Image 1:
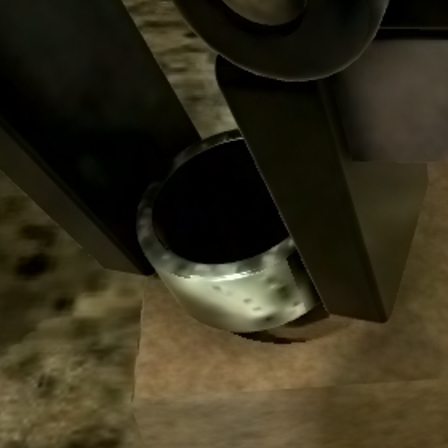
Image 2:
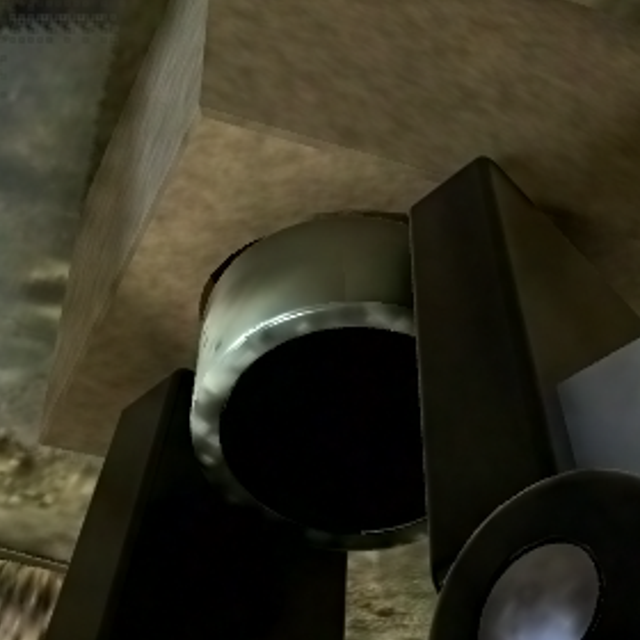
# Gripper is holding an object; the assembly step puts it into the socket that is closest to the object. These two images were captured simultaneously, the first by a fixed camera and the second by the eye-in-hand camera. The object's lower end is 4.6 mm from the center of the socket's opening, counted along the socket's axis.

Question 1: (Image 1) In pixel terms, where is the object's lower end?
(258, 254)

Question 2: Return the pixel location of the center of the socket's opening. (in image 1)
(283, 272)

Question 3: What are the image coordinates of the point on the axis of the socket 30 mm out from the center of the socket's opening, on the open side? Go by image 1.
(283, 58)

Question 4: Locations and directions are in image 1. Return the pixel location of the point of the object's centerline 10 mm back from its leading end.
(235, 200)

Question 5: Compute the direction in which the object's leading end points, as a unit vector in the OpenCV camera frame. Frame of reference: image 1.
[0.19, 0.55, 0.82]

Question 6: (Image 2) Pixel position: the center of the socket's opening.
(341, 315)

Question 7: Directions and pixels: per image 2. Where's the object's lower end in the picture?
(348, 337)

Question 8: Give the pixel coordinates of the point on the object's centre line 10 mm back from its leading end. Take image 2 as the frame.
(353, 427)

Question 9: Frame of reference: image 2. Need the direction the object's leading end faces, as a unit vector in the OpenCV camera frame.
[0.03, -0.41, 0.91]

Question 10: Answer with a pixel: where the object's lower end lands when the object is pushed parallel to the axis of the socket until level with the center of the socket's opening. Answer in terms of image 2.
(345, 291)

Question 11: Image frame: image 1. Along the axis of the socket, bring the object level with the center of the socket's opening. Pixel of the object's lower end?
(259, 279)

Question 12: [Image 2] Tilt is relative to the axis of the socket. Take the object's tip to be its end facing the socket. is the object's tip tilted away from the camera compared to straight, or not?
yes

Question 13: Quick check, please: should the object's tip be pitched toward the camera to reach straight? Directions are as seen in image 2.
Yes

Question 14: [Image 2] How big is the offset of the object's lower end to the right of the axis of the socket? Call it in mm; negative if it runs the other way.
+0.5

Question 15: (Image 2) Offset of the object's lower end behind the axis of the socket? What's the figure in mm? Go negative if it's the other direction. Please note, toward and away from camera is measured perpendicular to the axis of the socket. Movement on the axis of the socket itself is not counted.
-3.3

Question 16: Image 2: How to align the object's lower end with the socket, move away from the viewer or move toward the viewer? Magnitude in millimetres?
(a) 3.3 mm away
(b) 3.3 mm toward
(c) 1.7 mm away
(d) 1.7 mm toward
a

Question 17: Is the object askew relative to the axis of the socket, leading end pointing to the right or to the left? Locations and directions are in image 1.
Right

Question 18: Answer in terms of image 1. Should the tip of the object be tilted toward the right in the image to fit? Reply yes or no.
no
